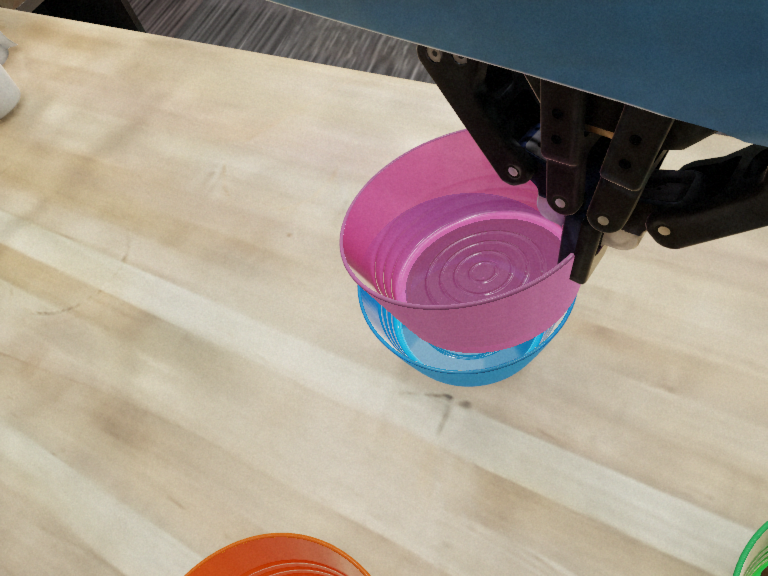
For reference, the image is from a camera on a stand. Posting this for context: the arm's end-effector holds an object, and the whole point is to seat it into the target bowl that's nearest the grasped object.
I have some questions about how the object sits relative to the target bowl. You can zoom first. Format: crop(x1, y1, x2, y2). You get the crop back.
crop(310, 156, 730, 576)
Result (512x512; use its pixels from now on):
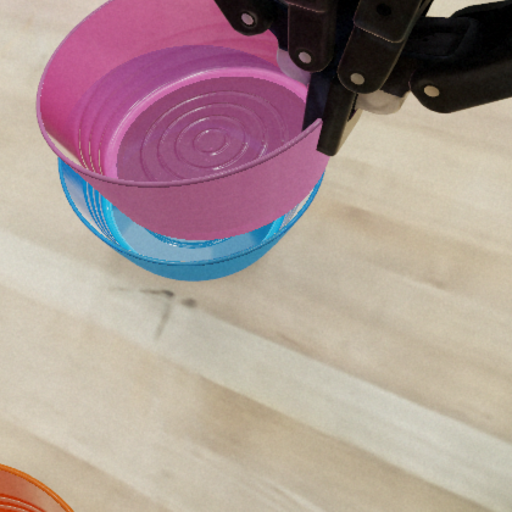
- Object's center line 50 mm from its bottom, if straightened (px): (209, 68)
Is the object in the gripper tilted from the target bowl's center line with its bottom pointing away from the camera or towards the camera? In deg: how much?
Towards, 8 deg
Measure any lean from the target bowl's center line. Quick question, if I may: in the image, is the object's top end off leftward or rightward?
It is off 9° leftward.
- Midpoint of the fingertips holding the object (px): (329, 131)
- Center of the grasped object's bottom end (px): (212, 147)
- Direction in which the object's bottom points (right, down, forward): [0.33, 0.64, 0.69]
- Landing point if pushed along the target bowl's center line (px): (213, 165)
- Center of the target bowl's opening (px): (188, 143)
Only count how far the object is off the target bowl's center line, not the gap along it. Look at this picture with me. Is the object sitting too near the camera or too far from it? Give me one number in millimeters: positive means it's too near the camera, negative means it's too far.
+13 mm
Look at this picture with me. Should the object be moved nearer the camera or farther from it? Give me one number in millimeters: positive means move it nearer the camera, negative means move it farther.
-13 mm
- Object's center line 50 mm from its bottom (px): (185, 57)
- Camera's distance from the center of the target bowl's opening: 30.1 cm
